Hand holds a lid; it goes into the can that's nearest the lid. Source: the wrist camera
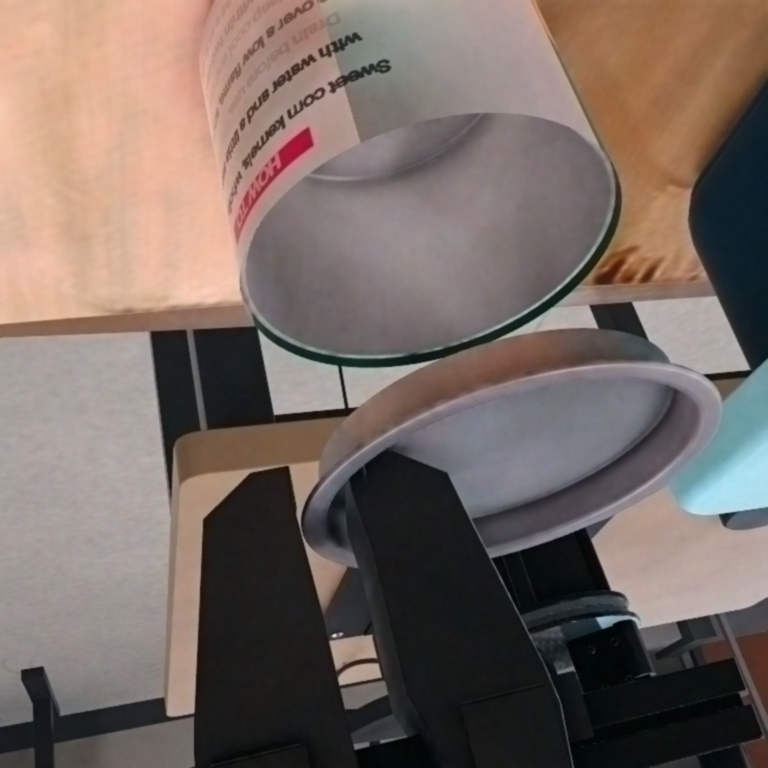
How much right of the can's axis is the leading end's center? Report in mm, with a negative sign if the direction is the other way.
0.7
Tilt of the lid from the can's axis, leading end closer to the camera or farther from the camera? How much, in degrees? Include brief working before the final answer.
If it were straight, the lid would be seen about 66° from end-on
It's seen about 66° from end-on
Its rear end leans 66 - 66 = 0°
So: 0°
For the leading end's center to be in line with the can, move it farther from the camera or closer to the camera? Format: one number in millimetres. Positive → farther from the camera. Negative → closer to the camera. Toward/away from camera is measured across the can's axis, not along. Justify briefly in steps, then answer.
Leading end at x=494, y=435, can at x=430, y=253
Gap along the axis ≈ 33.3 mm
Pushed straight in, it lands at x=439, y=267
Its miss has a component of 16.4 px farther from the camera
Scale that way ≈ 3.39 px/mm
Offset = 16.4 / 3.39 = 4.8 mm
So: -4.8
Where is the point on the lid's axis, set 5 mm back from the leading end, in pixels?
x=503, y=463
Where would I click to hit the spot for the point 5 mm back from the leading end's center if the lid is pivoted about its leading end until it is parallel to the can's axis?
x=503, y=464
